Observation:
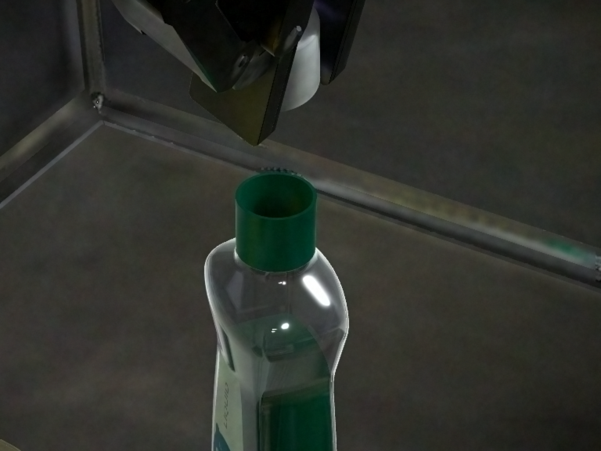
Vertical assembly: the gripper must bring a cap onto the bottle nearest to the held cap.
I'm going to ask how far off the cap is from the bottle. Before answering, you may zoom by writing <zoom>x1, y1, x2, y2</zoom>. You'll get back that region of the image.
<zoom>120, 0, 380, 260</zoom>
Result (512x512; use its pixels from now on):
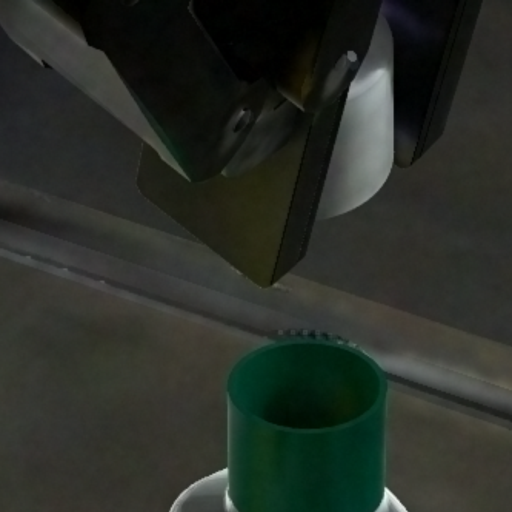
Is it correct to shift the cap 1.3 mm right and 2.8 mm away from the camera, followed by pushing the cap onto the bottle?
No. That move goes the wrong way. Tilt the cap's upper end 12° away from the camera, pivoting on its leading end. Shift the cap 1.3 mm right and 2.8 mm towards the camera. Then guide it straight on.
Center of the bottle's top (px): [307, 385]
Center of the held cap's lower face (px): [298, 155]
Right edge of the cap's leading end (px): [393, 154]
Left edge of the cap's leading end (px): [204, 155]
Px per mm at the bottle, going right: 7.9
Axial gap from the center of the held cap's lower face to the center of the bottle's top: 32.1 mm
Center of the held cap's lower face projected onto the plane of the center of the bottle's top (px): [297, 371]
